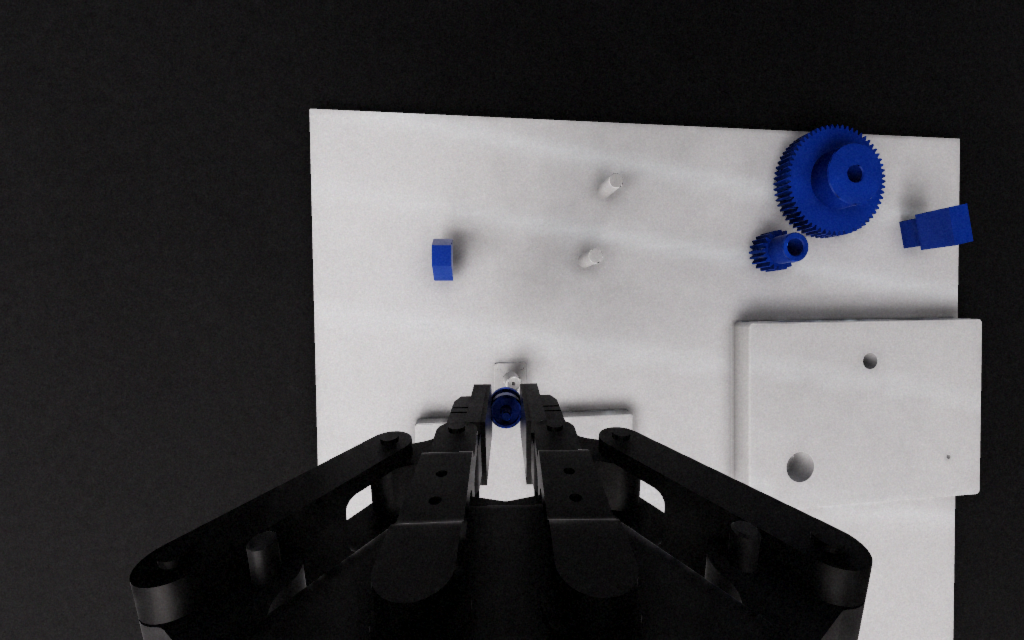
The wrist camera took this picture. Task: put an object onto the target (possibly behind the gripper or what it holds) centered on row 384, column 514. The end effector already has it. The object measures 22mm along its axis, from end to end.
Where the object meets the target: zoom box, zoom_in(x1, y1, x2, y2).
zoom_in(450, 340, 550, 440)
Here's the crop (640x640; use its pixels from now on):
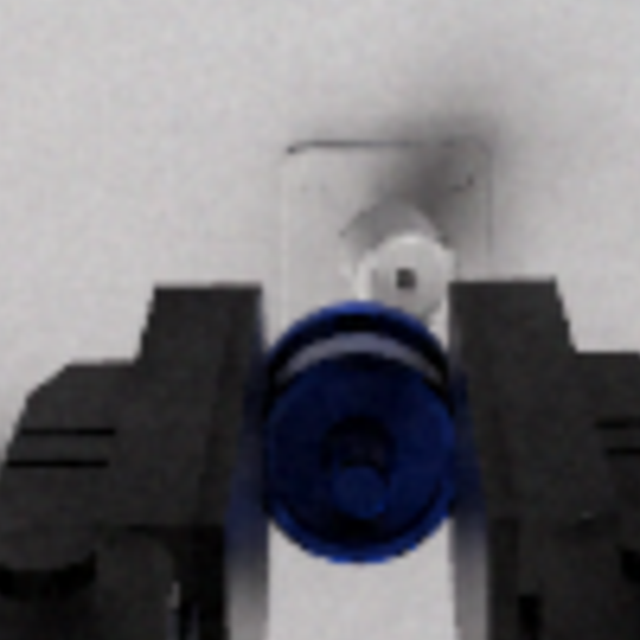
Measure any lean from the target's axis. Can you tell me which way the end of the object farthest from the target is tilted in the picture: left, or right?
Left
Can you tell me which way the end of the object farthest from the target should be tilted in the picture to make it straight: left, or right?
Right
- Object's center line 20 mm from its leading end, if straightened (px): (392, 485)
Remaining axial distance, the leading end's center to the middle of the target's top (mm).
Hard to tell from nearly end-on: roughly 20 to 41 mm. A look from the side would settle it.
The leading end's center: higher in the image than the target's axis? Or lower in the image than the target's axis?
Lower
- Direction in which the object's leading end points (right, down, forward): [-0.02, -0.01, 1.00]
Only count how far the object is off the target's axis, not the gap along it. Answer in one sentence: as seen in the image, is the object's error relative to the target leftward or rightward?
Its error is leftward.
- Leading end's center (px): (357, 405)
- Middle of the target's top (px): (410, 283)
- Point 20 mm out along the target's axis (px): (445, 336)
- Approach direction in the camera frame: [-0.12, -0.02, 0.99]
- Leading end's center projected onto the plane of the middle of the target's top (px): (320, 320)
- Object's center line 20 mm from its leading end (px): (358, 483)
